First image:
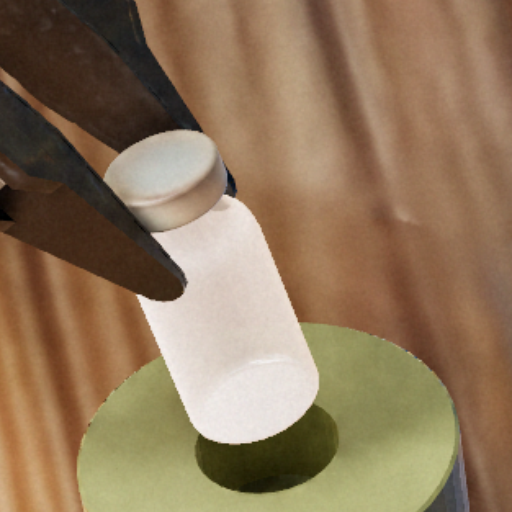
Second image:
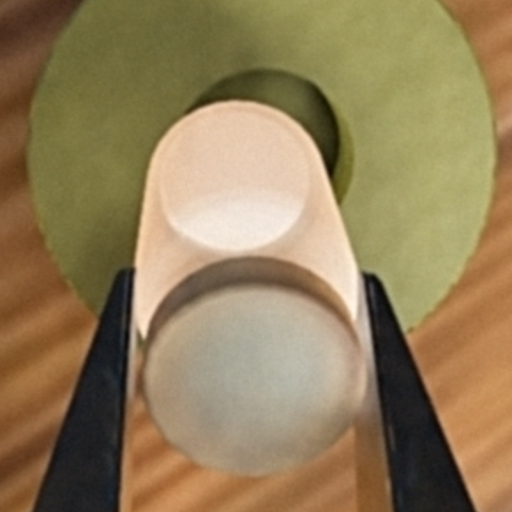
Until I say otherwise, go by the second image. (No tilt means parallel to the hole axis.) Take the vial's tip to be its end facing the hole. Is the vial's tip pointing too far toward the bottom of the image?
No
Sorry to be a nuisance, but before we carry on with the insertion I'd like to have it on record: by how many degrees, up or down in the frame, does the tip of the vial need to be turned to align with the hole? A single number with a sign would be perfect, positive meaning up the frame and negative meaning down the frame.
-11°
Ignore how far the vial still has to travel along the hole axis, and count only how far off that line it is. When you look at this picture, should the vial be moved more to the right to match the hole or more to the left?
right
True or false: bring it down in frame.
False
